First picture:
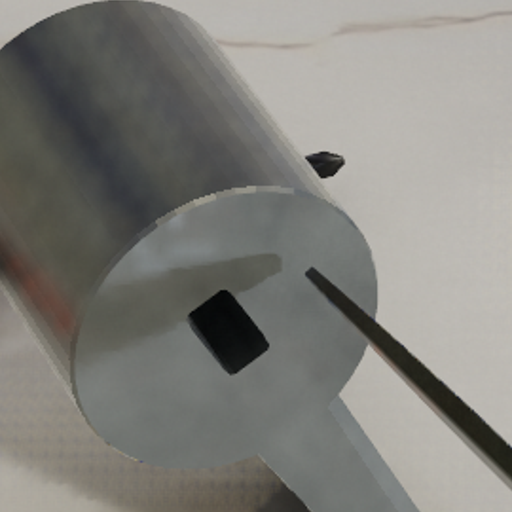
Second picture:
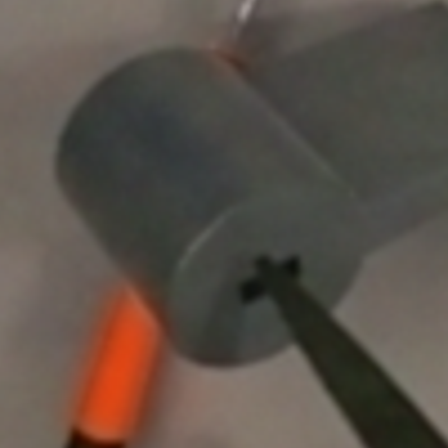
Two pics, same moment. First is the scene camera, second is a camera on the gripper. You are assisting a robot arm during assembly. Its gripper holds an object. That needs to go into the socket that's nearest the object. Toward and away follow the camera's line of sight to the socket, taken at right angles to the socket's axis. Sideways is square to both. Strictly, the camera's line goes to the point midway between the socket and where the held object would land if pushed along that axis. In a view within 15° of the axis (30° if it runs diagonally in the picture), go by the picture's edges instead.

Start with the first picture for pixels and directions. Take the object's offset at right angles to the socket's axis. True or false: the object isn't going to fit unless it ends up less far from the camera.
False

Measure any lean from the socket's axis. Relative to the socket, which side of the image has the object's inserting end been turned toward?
Left

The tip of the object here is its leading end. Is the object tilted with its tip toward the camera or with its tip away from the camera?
It's tilted 4° with its tip away from the camera.

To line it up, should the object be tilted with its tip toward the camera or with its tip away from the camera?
Tilt it 4° with its tip toward the camera.

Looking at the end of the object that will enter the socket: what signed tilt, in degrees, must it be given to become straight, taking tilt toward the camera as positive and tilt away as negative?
4°

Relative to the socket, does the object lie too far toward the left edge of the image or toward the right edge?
It lies too far toward the right edge.
